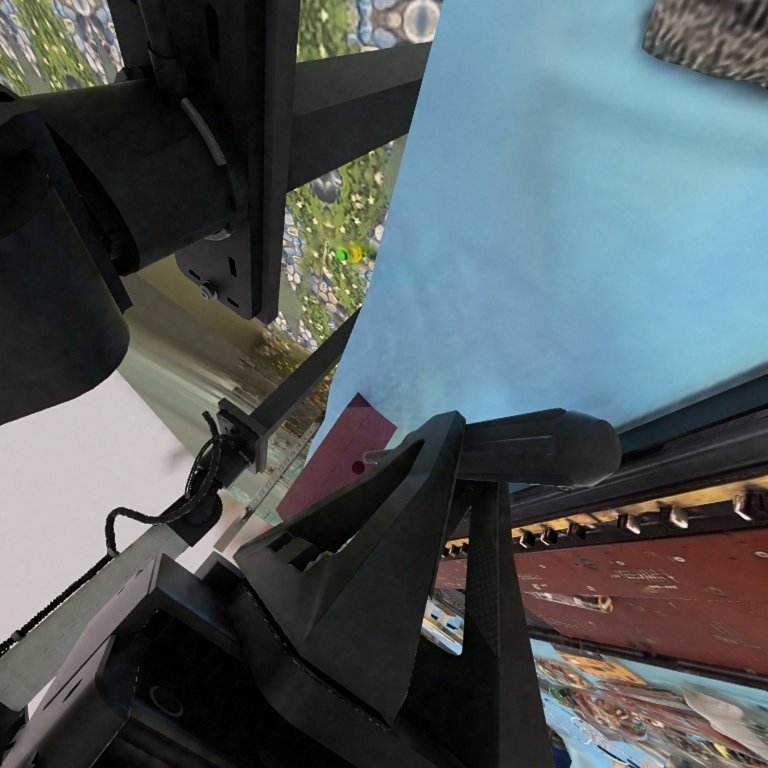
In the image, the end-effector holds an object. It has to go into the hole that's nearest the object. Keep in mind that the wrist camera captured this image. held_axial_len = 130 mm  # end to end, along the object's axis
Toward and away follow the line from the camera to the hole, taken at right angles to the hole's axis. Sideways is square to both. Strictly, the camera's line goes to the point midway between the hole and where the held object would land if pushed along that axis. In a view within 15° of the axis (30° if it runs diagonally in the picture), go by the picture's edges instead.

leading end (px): (366, 457)
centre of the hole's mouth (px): (358, 467)
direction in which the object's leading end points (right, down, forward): [-0.47, 0.21, 0.85]
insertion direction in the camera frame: [-0.46, 0.07, 0.89]
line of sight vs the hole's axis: 24.8°
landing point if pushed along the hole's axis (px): (353, 453)
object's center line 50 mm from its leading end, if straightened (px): (414, 472)

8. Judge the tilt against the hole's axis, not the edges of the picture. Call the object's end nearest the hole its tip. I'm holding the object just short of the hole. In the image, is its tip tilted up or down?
Down

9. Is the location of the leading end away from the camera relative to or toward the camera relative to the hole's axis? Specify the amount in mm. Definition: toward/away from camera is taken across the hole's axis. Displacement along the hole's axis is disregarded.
toward, 6.6 mm

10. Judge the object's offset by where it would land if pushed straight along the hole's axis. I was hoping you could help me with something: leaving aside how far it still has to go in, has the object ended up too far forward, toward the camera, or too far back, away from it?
forward
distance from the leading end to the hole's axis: 9.6 mm
